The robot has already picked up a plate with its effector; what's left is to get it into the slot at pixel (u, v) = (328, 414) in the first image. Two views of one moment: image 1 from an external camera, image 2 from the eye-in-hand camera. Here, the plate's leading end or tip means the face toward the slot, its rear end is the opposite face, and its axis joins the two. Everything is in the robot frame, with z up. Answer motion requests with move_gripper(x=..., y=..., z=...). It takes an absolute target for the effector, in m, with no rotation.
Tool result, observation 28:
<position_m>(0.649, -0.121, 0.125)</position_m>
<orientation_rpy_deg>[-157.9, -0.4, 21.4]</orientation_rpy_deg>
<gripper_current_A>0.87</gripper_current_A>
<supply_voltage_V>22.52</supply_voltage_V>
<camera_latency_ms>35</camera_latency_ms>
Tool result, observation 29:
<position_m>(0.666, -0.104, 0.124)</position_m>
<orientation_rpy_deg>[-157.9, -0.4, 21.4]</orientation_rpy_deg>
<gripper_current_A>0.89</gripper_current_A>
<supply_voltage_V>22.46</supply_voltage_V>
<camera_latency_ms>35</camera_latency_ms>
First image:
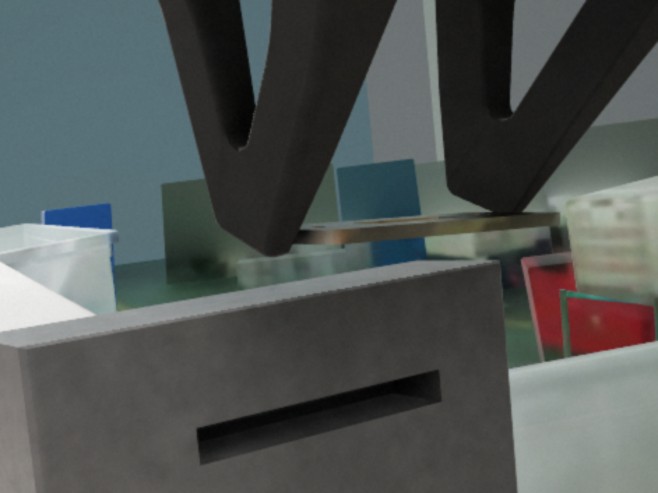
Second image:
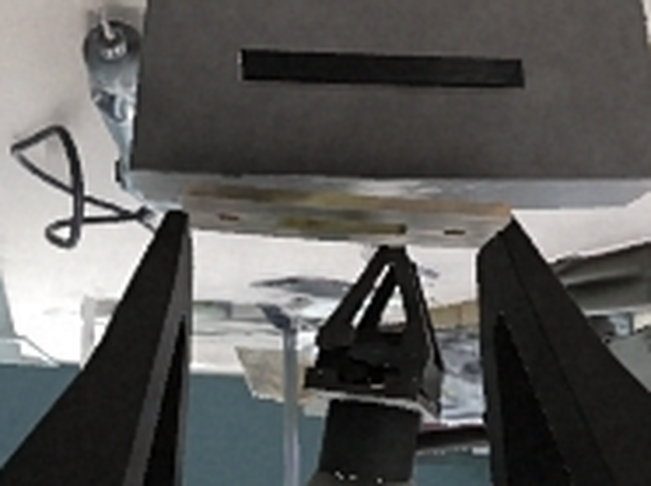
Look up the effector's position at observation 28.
(0.649, -0.121, 0.125)
